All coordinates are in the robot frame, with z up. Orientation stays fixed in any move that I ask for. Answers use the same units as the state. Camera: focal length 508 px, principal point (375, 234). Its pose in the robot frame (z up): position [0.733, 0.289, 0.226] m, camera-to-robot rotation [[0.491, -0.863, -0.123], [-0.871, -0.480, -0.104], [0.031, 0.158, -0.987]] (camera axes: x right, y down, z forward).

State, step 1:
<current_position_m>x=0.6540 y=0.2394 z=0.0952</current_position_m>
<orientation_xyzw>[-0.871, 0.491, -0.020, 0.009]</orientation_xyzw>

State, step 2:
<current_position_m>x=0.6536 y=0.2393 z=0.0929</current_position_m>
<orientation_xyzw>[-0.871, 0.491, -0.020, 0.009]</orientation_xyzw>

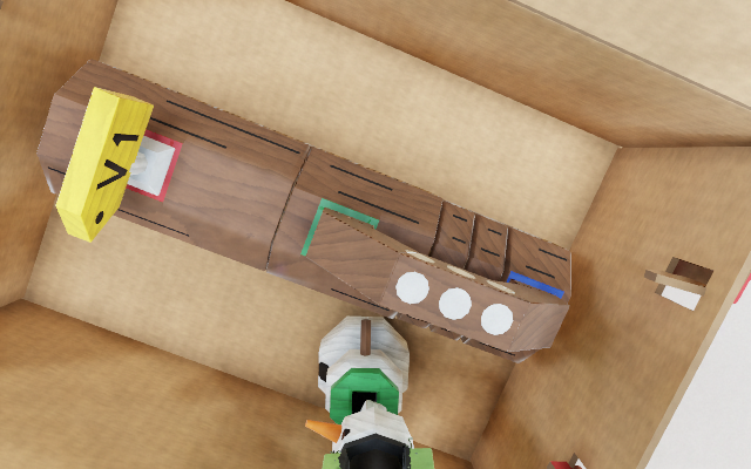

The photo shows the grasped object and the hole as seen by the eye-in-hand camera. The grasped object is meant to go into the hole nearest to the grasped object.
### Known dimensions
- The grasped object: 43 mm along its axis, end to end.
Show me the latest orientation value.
[-0.871, 0.491, -0.020, 0.009]
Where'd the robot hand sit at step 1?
x=0.6540 y=0.2394 z=0.0952
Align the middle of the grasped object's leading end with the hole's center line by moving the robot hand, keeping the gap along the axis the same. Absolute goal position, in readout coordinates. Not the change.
x=0.6516 y=0.2411 z=0.0929
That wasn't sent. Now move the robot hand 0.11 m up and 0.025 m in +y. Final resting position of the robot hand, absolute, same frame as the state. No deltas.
x=0.6536 y=0.2643 z=0.2029
